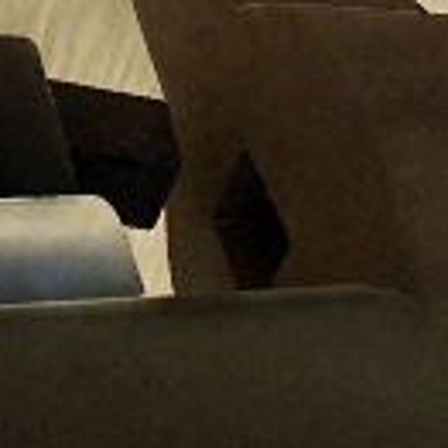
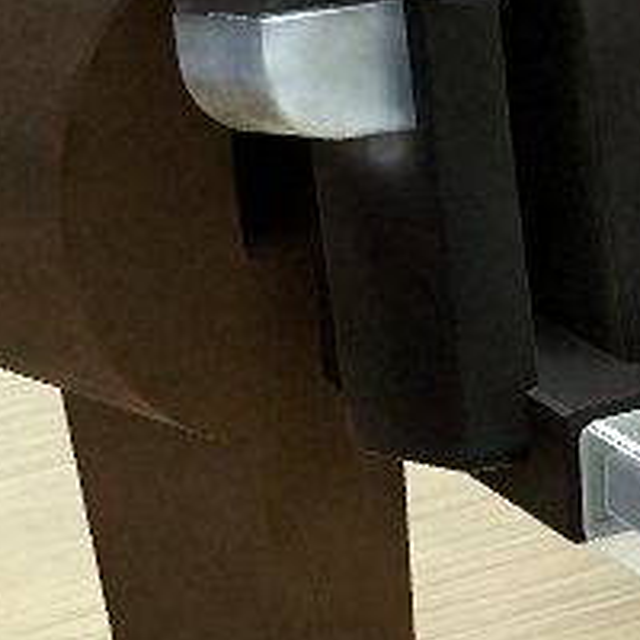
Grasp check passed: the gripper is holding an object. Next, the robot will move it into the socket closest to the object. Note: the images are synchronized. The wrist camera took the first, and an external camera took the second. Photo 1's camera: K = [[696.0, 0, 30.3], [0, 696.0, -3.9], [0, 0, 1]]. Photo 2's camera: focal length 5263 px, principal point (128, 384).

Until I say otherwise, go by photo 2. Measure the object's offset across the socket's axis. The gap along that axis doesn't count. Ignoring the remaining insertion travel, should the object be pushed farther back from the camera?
No.

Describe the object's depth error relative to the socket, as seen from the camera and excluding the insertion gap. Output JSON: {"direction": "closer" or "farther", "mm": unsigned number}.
{"direction": "farther", "mm": 6.8}

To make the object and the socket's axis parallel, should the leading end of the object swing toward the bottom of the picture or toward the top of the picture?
Down

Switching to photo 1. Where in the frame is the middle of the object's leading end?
(163, 165)

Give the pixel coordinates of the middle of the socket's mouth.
(247, 229)

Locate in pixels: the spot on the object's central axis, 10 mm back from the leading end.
(78, 150)

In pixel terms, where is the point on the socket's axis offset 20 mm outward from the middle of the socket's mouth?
(53, 229)

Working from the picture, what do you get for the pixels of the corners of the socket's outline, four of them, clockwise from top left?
(244, 144), (293, 243), (250, 319), (211, 219)

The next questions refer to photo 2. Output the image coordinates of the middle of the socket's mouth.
(298, 180)

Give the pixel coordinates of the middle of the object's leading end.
(371, 305)

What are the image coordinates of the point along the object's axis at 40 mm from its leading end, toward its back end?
(606, 451)

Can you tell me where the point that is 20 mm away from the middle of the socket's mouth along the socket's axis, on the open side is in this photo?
(415, 206)

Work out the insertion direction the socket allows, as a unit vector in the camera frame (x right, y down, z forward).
[-0.45, -0.14, 0.88]

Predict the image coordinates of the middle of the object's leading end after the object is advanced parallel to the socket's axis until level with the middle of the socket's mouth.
(341, 297)

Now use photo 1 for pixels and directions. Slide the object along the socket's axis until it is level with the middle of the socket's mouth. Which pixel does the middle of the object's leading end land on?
(205, 166)

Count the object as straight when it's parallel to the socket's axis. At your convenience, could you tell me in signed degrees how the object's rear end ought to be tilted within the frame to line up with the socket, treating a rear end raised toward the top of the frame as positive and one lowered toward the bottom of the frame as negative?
-9°

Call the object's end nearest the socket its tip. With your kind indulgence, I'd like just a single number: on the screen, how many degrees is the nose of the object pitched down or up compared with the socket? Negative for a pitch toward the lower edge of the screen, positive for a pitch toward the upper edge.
-9°
